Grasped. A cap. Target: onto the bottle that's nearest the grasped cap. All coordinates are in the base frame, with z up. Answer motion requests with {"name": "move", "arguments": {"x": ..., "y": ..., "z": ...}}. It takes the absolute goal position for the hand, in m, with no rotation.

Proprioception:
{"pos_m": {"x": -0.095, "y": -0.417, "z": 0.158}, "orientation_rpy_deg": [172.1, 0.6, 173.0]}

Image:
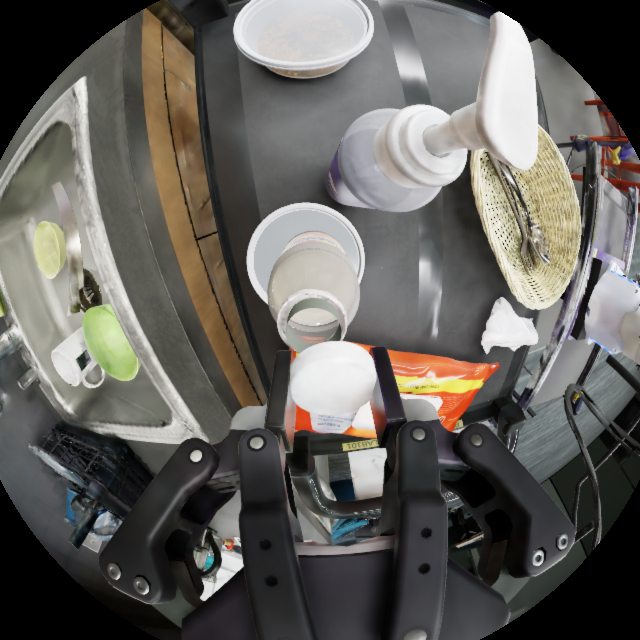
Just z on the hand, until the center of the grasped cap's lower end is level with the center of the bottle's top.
{"name": "move", "arguments": {"x": -0.095, "y": -0.417, "z": 0.129}}

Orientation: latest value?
[172.1, 0.6, 173.0]
